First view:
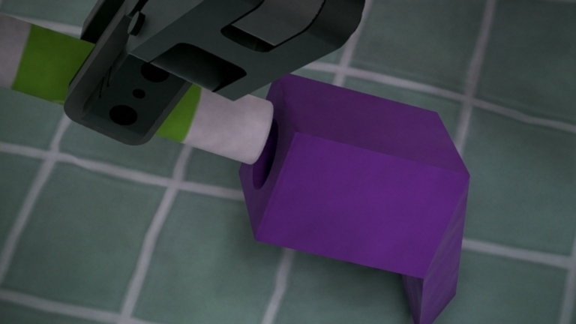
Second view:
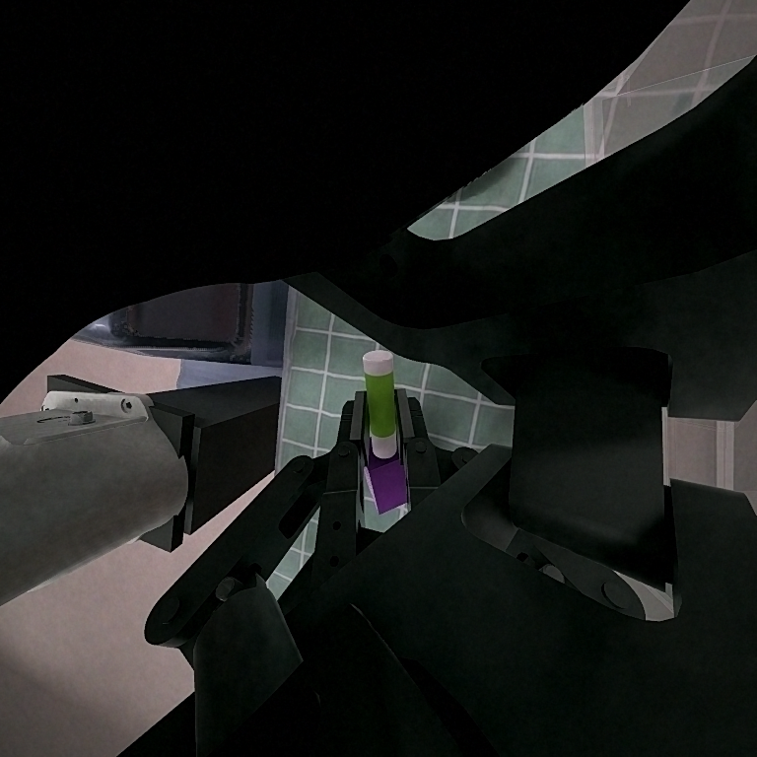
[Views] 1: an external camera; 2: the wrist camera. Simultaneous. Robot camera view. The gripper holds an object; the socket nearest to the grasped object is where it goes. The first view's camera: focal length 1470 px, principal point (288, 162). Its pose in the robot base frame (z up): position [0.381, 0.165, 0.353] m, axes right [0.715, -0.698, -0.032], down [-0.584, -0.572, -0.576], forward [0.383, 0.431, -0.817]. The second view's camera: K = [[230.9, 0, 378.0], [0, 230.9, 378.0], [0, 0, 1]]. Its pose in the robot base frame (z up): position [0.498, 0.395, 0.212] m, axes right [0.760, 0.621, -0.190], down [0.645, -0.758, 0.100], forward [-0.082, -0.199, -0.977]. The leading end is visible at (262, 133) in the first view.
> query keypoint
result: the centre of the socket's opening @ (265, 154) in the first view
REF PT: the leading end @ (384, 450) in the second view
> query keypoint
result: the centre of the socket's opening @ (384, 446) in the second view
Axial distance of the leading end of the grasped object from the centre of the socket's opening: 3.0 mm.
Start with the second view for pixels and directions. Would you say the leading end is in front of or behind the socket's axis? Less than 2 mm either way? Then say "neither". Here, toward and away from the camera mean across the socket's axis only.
In front
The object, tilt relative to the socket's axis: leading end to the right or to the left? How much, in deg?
5 degrees left
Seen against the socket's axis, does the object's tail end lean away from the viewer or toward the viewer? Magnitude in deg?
1 degree toward
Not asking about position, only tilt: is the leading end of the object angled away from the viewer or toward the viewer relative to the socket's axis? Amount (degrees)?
1 degree away
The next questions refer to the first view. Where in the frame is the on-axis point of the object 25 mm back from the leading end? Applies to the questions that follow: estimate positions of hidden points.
(166, 102)
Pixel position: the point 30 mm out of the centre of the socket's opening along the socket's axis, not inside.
(149, 125)
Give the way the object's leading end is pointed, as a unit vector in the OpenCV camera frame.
[0.93, 0.29, 0.23]
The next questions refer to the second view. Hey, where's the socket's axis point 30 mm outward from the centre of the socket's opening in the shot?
(378, 412)
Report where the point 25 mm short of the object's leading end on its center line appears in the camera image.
(382, 421)
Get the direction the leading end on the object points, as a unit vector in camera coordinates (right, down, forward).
[0.07, 0.88, 0.47]
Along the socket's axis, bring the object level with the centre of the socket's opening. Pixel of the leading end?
(385, 453)
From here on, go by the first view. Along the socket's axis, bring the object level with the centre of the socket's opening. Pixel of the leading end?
(274, 136)
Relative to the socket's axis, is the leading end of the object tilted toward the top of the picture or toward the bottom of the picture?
Down
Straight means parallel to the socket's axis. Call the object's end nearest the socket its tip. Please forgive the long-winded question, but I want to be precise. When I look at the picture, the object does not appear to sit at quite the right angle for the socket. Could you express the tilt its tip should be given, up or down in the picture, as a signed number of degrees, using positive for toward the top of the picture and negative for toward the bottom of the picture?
+4°
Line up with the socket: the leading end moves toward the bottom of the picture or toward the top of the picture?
Down
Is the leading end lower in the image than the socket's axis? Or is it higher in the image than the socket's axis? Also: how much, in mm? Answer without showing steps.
5 mm higher
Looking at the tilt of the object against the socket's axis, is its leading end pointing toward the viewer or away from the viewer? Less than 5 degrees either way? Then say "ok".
ok
